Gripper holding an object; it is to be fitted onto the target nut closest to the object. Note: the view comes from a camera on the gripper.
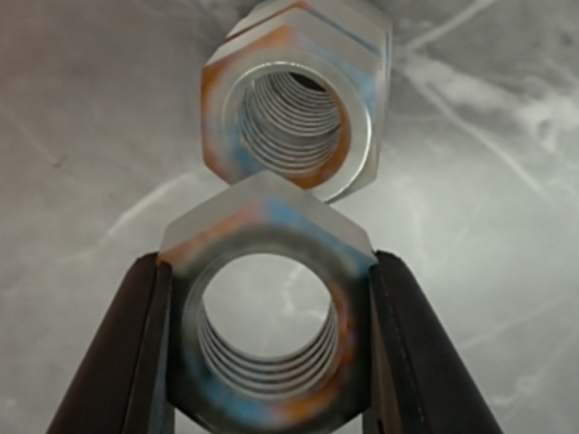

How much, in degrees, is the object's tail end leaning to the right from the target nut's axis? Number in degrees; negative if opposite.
8
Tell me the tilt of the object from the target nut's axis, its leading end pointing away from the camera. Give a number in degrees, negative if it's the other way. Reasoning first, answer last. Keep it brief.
Leading end at [265, 284]
10 mm back along its center line: [267, 322]
If it were straight, that would be at [246, 338]
The difference has a component of 20.9 px nearer to the camera
At about 8.68 px/mm, that's 20.9 / 8.68 = 2.4 mm
Its tail end leans asin(2.4 / 10) = 14° that way, so its leading end points further from the camera
Answer: 14
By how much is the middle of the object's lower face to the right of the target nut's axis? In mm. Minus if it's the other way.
4.9
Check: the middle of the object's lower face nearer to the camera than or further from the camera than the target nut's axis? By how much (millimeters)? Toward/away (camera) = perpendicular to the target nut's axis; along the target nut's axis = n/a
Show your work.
Leading end at [265, 284], target nut at [283, 128]
Gap along the axis ≈ 15.3 mm
Pushed straight on, it lands at [288, 219]
Its miss has a component of 80.9 px further from the camera
Scale that way ≈ 7.07 px/mm
Offset = 80.9 / 7.07 = 11.4 mm
Answer: further, 11.4 mm
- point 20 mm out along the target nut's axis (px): [251, 199]
